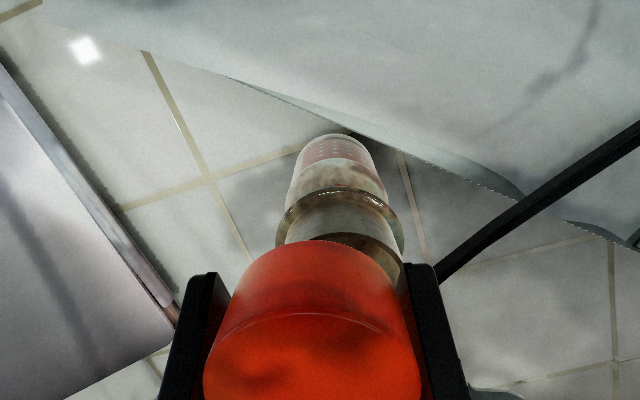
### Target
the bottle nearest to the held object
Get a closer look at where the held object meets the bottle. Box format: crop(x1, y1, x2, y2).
crop(150, 60, 490, 400)
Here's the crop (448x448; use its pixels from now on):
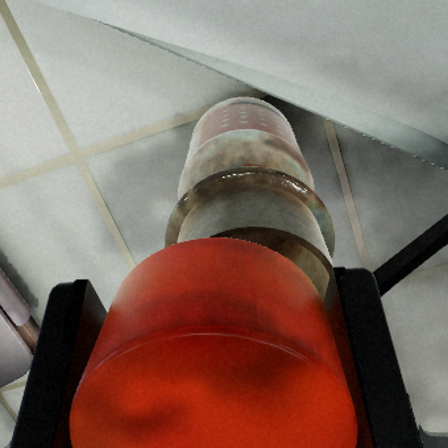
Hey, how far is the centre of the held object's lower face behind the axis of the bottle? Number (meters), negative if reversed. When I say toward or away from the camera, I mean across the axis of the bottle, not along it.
0.000
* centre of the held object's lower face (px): [217, 331]
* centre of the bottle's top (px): [253, 304]
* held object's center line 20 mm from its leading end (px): [213, 418]
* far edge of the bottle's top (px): [253, 371]
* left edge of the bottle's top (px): [165, 304]
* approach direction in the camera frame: [0.02, -0.39, 0.92]
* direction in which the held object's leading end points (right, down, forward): [0.02, -0.38, 0.92]
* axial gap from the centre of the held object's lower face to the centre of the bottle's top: 0.009 m
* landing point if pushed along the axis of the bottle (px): [219, 302]
